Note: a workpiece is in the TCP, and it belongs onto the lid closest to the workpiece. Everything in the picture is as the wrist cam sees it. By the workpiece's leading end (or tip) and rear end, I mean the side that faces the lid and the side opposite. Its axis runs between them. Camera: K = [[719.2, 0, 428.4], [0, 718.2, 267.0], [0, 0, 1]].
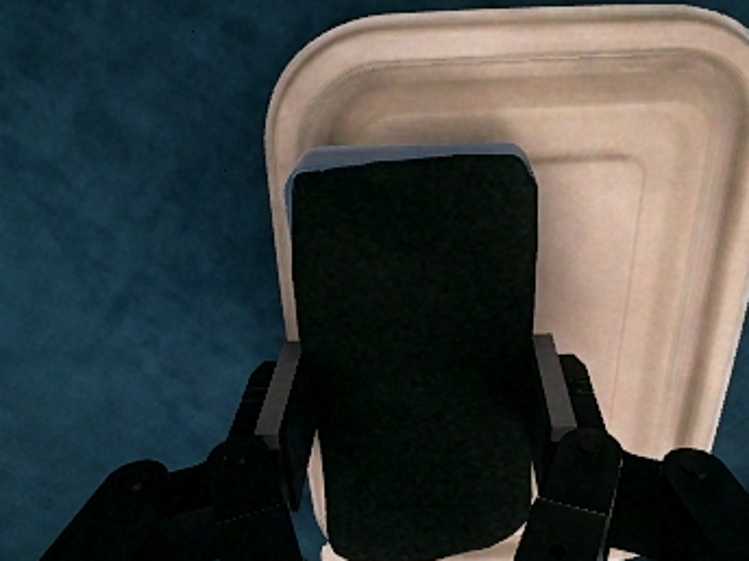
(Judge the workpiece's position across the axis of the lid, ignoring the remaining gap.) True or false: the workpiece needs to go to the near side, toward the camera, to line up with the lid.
False
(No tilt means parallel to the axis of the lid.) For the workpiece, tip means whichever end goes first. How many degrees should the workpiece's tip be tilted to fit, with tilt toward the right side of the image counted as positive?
-3°
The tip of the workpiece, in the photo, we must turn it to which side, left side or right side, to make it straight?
left
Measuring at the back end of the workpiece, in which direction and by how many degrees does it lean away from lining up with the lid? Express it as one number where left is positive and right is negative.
+3°
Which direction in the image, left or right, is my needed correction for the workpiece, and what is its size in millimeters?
Right, 26 mm
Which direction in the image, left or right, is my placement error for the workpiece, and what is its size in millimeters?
Left, 26 mm
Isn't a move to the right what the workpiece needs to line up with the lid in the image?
Yes
